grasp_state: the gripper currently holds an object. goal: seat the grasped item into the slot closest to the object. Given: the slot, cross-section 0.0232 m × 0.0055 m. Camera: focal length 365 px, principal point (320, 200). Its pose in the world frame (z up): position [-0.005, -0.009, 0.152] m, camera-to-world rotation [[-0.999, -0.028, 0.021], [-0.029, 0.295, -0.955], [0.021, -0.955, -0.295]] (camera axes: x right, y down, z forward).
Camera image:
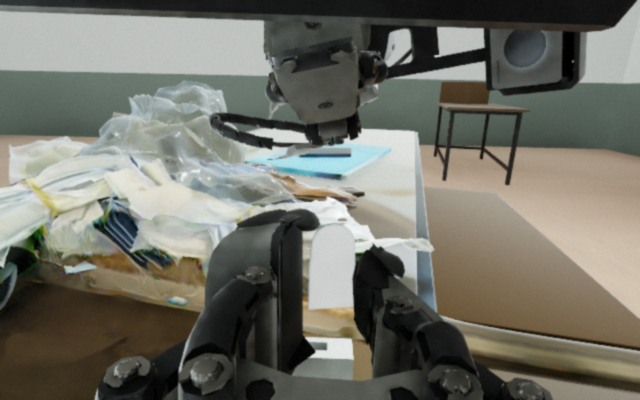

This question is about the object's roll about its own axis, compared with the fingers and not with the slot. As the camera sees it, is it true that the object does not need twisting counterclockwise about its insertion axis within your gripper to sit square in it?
Yes
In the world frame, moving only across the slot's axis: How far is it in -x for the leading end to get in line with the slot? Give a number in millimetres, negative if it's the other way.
-12.4
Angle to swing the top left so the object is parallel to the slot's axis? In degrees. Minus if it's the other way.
0
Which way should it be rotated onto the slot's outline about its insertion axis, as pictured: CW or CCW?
CW
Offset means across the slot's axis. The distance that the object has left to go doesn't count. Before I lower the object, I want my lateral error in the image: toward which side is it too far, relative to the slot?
The right.
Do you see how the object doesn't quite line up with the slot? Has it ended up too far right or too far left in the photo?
It's ended up too far right.
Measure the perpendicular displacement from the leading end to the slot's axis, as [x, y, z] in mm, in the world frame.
[12.4, -8.8, 0.0]
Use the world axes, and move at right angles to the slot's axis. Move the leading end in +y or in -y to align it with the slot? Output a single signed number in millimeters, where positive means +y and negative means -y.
-8.8
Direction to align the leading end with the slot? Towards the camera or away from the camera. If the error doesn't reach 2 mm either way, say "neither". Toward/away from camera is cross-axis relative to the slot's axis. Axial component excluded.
Away
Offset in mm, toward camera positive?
9.1 mm
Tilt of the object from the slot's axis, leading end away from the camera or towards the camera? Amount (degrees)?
Towards, 3 degrees
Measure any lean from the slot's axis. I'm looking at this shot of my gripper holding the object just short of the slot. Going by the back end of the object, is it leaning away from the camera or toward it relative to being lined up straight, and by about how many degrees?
Away from the camera, 3°
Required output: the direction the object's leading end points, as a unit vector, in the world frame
[0.00, 0.05, -1.00]
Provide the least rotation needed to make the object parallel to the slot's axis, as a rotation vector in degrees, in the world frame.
[-3, 0, 0]
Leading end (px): (330, 307)
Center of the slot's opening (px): (302, 345)
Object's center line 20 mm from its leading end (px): (332, 263)
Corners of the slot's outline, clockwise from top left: (278, 340), (327, 342), (327, 350), (276, 348)
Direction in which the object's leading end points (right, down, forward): [-0.03, 0.97, 0.25]
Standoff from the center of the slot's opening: 26.7 mm
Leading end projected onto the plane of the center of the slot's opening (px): (329, 360)
